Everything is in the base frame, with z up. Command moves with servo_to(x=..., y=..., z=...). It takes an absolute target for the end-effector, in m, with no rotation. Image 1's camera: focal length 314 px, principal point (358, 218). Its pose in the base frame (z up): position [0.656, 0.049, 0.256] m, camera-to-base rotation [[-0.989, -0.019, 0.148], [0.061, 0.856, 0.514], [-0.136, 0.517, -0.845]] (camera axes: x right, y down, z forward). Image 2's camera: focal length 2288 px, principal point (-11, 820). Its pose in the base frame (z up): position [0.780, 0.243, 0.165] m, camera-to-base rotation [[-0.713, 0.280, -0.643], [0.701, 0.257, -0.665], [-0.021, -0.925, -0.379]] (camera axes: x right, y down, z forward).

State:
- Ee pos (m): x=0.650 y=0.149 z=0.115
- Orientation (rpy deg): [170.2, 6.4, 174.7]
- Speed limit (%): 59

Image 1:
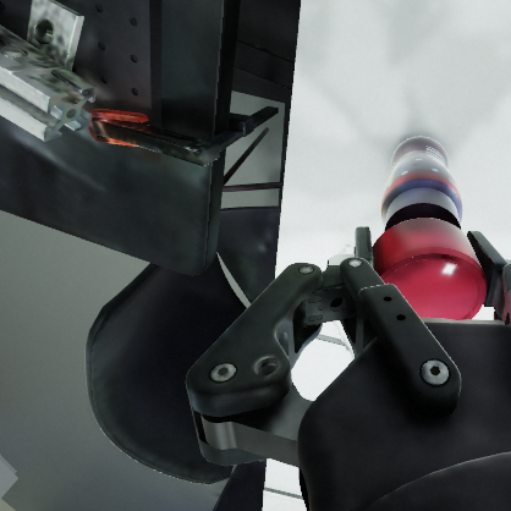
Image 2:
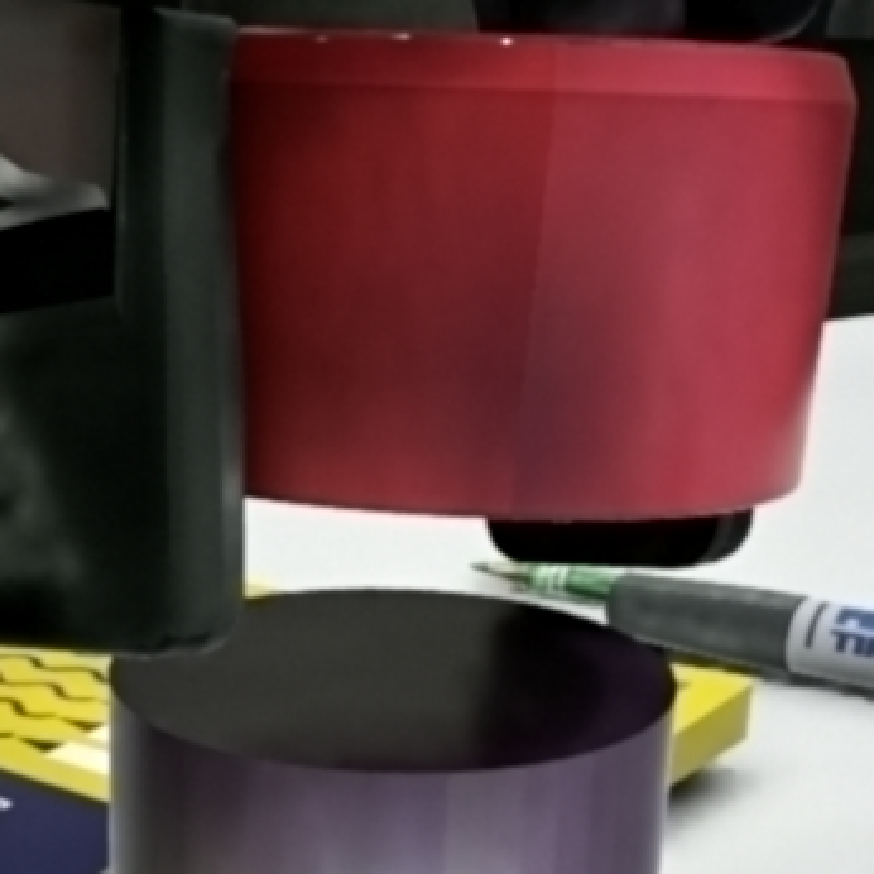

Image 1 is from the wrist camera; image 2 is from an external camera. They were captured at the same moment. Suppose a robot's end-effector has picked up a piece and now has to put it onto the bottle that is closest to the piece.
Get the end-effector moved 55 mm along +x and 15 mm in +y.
servo_to(x=0.705, y=0.164, z=0.115)
